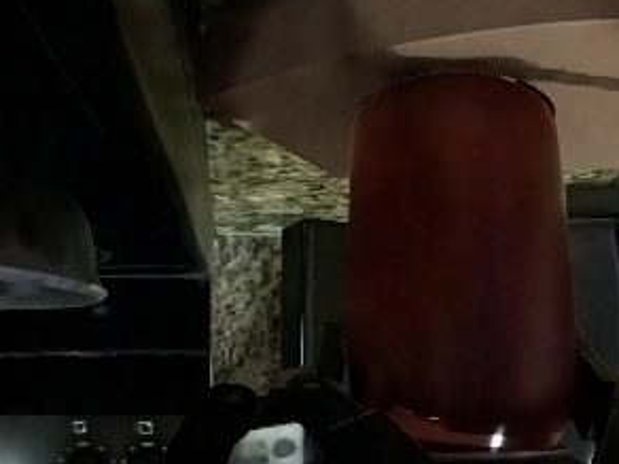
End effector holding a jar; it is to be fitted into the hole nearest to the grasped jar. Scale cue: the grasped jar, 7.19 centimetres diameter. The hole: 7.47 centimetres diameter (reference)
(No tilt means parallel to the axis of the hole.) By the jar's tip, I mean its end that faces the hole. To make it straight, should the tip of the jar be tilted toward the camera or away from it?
The tip should be tilted 8° toward the camera.
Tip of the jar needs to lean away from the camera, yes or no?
No
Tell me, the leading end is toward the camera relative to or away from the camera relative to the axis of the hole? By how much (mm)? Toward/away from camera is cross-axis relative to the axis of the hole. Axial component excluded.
toward, 8.6 mm
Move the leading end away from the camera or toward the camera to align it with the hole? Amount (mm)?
away, 8.6 mm
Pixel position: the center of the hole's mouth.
(455, 120)
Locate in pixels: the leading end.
(453, 125)
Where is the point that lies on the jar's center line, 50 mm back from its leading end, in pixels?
(458, 259)
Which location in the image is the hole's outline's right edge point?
(554, 120)
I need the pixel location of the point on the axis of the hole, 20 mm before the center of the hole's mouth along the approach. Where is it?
(458, 169)
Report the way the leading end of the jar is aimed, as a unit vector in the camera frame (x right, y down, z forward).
[0.02, -0.99, 0.14]
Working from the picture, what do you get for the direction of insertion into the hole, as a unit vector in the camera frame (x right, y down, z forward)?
[0.00, -1.00, 0.00]
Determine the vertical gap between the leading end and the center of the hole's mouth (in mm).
6.1 mm
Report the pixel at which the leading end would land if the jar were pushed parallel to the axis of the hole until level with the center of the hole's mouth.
(453, 110)
